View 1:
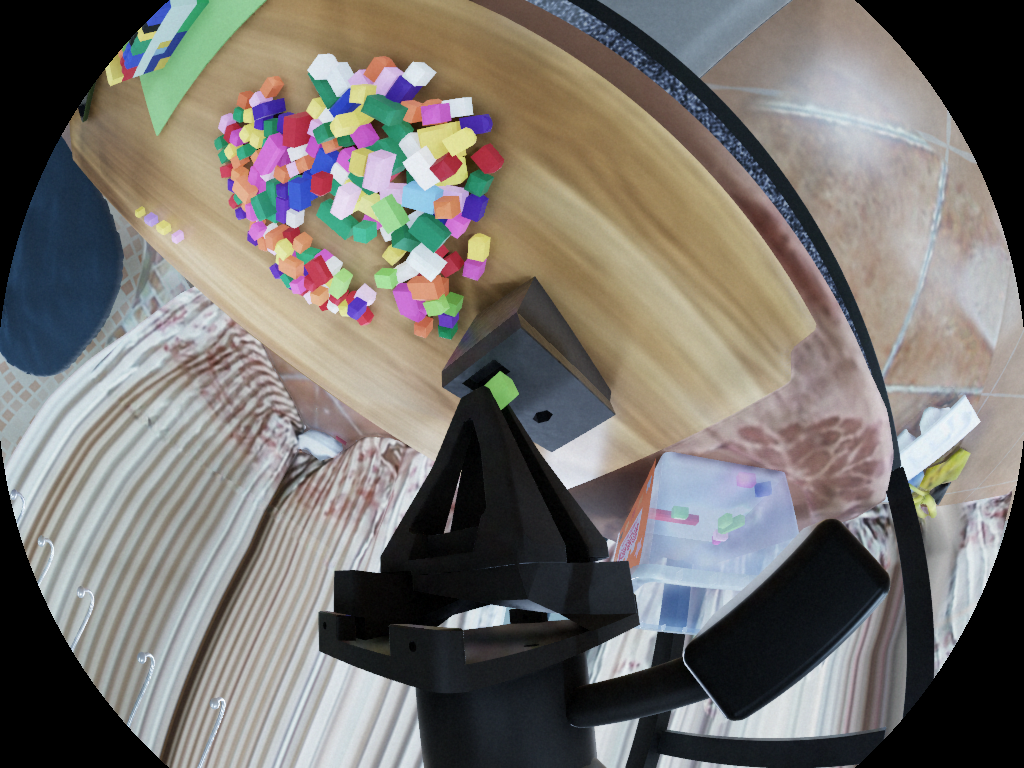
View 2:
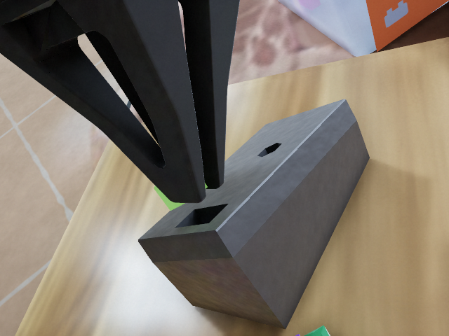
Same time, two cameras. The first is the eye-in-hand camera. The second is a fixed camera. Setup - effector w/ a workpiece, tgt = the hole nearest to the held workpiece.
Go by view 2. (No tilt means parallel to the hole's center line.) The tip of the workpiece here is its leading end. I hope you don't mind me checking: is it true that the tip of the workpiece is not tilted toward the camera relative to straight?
No
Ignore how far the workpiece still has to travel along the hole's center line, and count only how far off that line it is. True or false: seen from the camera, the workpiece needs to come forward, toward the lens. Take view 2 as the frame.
True
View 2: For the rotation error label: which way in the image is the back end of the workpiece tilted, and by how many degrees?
Left, 4°
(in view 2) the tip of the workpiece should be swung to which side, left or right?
left
